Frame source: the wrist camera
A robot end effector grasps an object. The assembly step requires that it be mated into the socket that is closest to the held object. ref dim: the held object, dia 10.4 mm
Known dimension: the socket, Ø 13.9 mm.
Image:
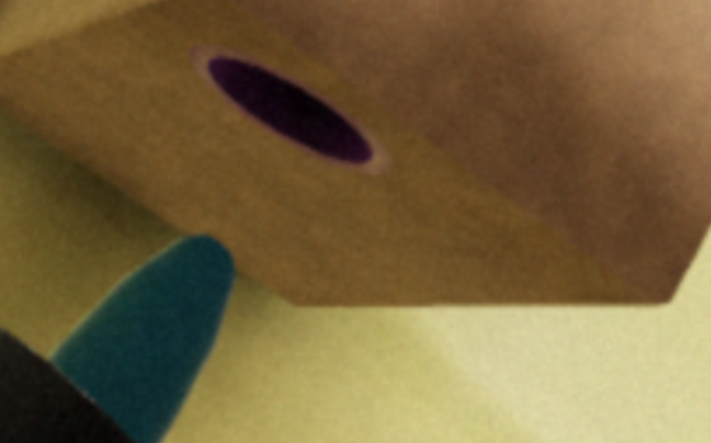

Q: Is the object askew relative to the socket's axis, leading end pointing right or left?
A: right
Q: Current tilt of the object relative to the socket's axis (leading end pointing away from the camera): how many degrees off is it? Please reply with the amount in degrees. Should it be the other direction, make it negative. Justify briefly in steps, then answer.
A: If it were straight, the object would be seen about 79° from end-on
It's seen about 67° from end-on
Its tail end leans 79 - 67 = 12° towards the camera, so its leading end points away from the camera
Answer: 12
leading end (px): (214, 249)
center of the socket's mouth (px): (289, 111)
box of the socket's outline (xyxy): [207, 57, 371, 163]
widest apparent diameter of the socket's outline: 190 px
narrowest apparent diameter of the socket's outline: 49 px
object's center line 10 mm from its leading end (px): (138, 353)
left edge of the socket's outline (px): (207, 62)
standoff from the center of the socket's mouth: 11.8 mm
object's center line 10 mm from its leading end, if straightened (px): (146, 366)
